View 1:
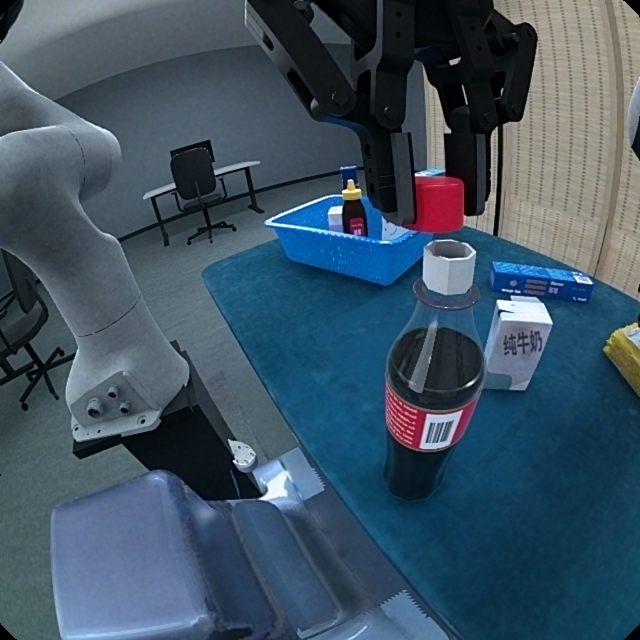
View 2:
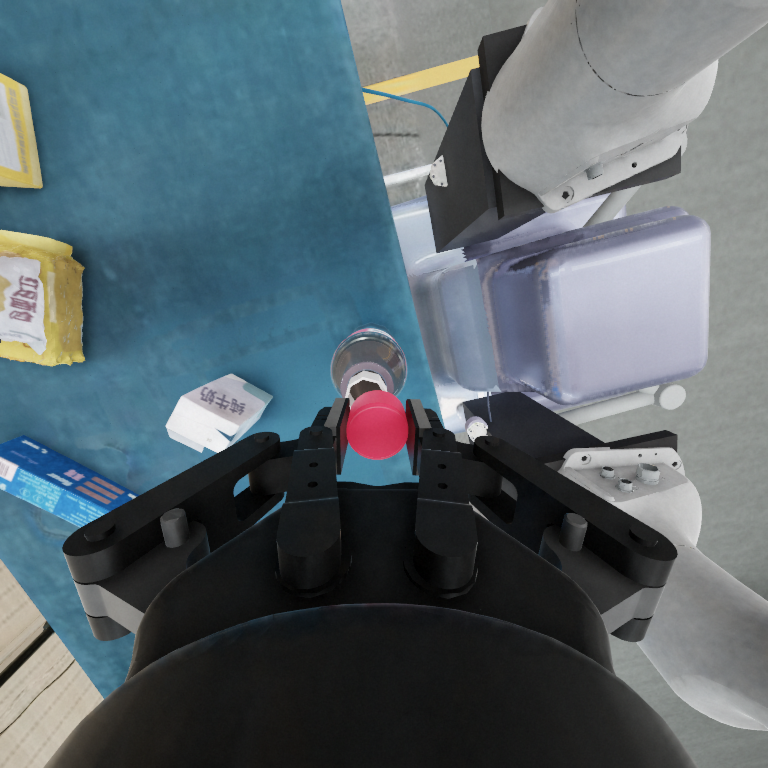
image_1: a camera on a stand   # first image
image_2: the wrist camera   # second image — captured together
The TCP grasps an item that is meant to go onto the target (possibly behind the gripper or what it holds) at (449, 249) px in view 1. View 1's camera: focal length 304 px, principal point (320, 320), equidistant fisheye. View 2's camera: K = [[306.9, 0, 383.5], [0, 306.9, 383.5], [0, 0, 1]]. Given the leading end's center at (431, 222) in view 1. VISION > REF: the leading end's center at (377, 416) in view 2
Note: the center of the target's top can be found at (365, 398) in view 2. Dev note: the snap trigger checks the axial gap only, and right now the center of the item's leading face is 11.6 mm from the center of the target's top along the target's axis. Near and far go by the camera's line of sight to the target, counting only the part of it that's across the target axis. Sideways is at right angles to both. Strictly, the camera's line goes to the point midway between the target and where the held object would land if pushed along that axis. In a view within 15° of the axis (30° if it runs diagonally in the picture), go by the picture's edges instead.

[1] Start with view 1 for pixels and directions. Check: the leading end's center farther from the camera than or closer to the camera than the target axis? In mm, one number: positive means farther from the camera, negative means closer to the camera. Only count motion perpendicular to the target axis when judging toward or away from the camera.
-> 1.8
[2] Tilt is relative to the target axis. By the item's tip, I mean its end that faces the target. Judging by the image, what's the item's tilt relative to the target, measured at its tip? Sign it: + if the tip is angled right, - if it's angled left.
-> 2°
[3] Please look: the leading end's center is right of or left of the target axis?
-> Left
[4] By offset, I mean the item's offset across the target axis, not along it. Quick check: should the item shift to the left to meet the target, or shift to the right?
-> It should shift to the right.
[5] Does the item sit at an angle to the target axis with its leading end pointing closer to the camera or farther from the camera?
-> Closer
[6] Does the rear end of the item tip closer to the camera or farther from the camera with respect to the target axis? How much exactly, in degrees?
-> Farther, 2°
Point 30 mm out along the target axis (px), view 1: (452, 185)
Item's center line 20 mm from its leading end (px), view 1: (429, 179)
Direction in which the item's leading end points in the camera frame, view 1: [0.15, 0.83, 0.54]
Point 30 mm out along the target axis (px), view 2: (363, 416)
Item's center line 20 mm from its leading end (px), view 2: (377, 433)
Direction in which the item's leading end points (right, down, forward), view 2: [-0.02, -0.29, 0.96]
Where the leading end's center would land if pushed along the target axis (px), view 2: (377, 409)
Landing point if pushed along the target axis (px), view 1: (430, 246)
